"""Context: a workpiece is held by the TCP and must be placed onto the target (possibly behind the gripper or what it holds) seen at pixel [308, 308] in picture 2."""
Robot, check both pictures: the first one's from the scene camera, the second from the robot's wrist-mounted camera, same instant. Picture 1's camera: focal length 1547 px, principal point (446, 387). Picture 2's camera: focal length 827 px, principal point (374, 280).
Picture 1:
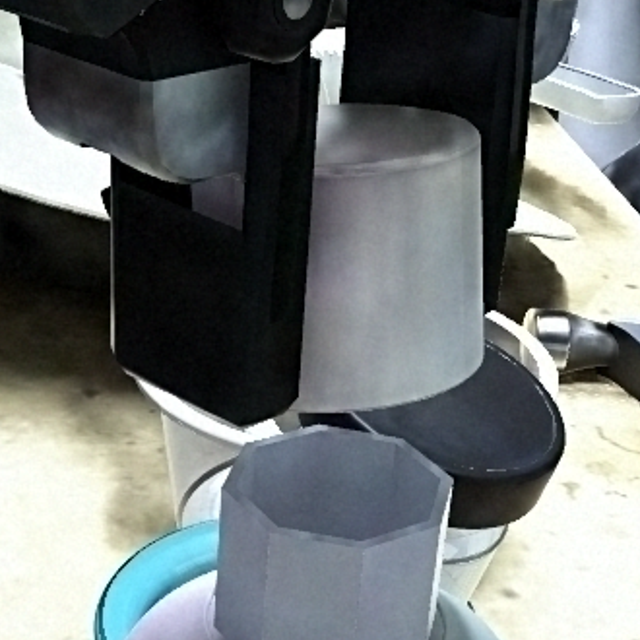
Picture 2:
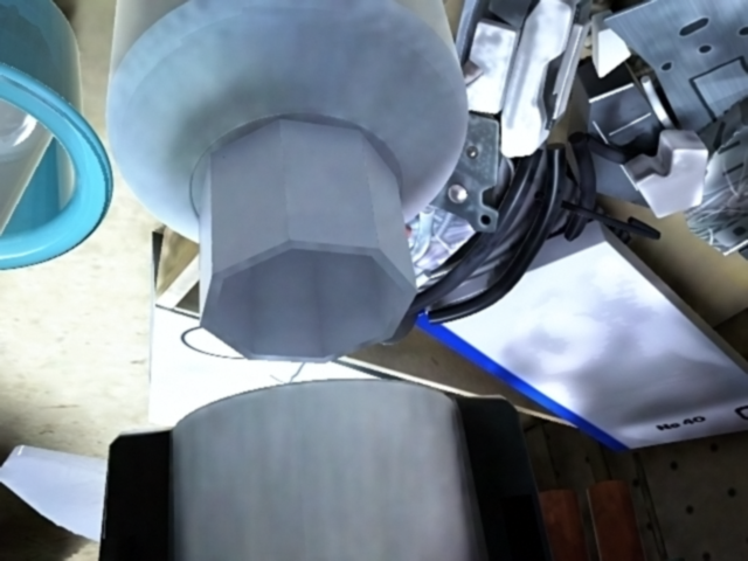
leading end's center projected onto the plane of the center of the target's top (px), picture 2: (306, 319)
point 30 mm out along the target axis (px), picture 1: (363, 240)
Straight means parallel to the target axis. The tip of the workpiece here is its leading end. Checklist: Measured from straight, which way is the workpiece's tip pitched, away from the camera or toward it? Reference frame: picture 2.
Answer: The tip is pitched 10° toward the camera.
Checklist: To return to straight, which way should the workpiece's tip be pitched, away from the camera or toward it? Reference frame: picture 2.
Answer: The tip should be pitched 10° away from the camera.
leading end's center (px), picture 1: (338, 359)
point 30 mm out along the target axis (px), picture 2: (330, 551)
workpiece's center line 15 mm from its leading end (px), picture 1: (332, 228)
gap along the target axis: 15 mm
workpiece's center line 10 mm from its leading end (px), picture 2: (323, 515)
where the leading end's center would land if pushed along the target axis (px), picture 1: (328, 473)
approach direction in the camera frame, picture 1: [-0.11, 0.88, 0.46]
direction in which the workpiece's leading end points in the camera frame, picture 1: [0.02, 0.93, 0.36]
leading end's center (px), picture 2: (315, 426)
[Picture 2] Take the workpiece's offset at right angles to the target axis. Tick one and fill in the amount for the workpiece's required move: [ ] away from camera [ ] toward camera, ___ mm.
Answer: Toward camera, 2 mm
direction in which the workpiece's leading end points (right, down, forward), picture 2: [-0.11, -0.89, 0.44]
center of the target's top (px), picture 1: (340, 482)
